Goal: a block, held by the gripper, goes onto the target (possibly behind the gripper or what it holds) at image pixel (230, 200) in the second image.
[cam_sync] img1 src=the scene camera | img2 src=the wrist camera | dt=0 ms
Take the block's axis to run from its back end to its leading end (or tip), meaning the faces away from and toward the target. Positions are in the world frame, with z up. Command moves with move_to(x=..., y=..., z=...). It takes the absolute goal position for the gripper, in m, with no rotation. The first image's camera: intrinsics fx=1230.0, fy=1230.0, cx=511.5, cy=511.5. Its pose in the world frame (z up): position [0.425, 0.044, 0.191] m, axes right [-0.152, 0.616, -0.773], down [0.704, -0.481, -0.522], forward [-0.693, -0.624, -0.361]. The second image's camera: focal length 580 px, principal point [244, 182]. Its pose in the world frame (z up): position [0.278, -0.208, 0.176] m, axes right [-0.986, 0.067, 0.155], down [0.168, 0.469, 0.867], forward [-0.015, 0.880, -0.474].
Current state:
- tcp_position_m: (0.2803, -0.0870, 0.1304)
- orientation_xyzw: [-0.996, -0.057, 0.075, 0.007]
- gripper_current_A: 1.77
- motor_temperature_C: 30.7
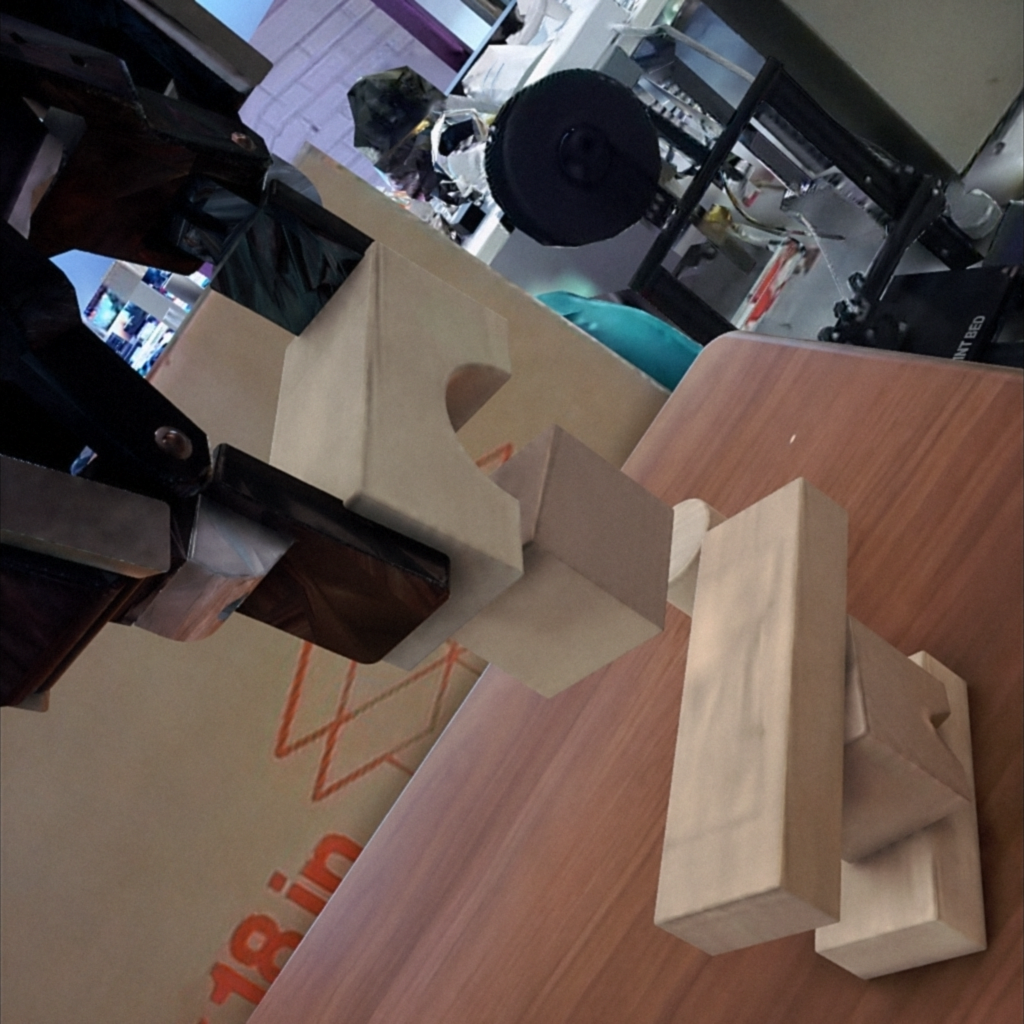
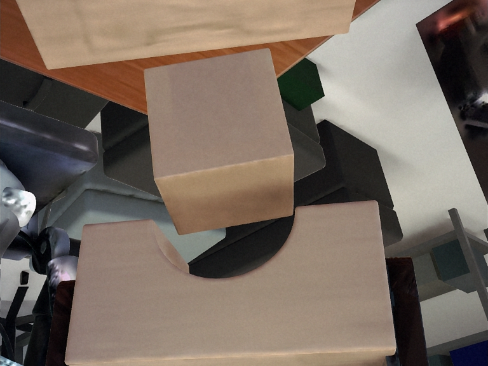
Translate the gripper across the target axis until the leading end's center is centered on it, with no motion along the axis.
move_to(x=0.2803, y=-0.0904, z=0.1304)
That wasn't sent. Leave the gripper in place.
move_to(x=0.2803, y=-0.0870, z=0.1304)
